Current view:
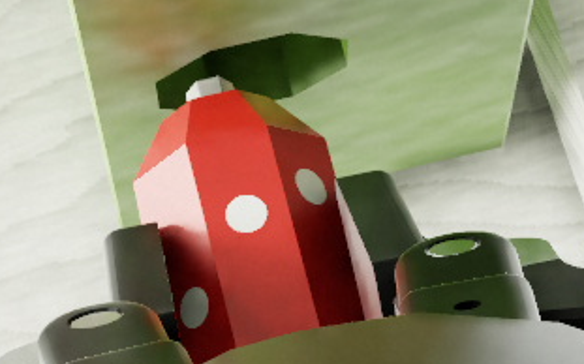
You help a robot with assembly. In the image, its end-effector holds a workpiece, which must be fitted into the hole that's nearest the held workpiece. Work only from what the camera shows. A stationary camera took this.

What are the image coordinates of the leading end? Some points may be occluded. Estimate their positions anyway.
(208, 87)
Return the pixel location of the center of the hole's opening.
(252, 74)
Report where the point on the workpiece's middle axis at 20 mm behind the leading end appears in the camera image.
(247, 240)
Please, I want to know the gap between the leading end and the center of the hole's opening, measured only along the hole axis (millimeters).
1.4
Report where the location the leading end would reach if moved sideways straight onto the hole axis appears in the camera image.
(255, 85)
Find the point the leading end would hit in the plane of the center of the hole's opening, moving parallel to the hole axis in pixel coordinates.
(205, 75)
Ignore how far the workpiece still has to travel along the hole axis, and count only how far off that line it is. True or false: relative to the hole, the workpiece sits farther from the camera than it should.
False
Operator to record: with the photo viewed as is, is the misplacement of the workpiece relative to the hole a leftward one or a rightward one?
Leftward
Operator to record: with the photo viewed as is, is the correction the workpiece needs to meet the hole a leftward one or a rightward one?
Rightward
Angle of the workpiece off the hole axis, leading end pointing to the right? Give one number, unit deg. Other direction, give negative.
-1
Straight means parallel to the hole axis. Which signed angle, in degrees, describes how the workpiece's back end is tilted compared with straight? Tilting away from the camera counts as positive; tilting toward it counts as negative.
-9°
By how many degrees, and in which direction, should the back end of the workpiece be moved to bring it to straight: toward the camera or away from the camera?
9°, away from the camera
